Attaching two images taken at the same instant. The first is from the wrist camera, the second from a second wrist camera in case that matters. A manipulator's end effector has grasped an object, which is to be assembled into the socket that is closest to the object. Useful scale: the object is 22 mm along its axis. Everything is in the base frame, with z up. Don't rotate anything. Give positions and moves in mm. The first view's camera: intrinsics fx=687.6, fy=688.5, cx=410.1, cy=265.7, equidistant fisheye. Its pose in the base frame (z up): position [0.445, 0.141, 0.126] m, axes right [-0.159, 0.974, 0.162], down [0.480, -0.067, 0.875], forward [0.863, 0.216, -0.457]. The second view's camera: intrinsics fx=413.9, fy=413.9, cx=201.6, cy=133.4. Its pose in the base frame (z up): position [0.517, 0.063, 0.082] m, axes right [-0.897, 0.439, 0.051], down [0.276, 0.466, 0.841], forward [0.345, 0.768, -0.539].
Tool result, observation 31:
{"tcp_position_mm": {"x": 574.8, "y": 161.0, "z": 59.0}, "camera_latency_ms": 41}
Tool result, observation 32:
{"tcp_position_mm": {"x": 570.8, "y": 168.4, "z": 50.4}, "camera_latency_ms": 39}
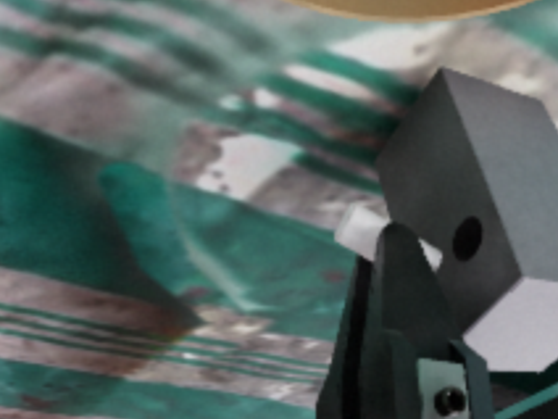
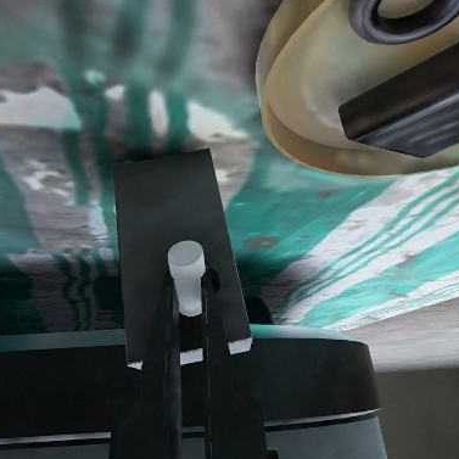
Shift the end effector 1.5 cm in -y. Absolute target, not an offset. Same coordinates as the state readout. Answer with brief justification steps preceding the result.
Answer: Now at {"x": 570.8, "y": 168.4, "z": 50.4}
Move by {"x": 0.0, "y": -15.0, "z": 0.0}
x: 570.8 + 0.0 = 570.8
y: 168.4 - 15.0 = 153.4
z: 50.4 + 0.0 = 50.4
Final answer: {"x": 570.8, "y": 153.4, "z": 50.4}

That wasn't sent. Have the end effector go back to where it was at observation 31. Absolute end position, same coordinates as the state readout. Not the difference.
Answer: {"x": 574.8, "y": 161.0, "z": 59.0}

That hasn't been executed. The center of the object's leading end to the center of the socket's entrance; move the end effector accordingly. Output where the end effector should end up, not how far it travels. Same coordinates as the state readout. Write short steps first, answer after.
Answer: Now at {"x": 570.8, "y": 168.4, "z": 50.4}
Move by {"x": 1.6, "y": 10.4, "z": -8.2}
x: 570.8 + 1.6 = 572.4
y: 168.4 + 10.4 = 178.8
z: 50.4 - 8.2 = 42.2
Final answer: {"x": 572.4, "y": 178.8, "z": 42.2}
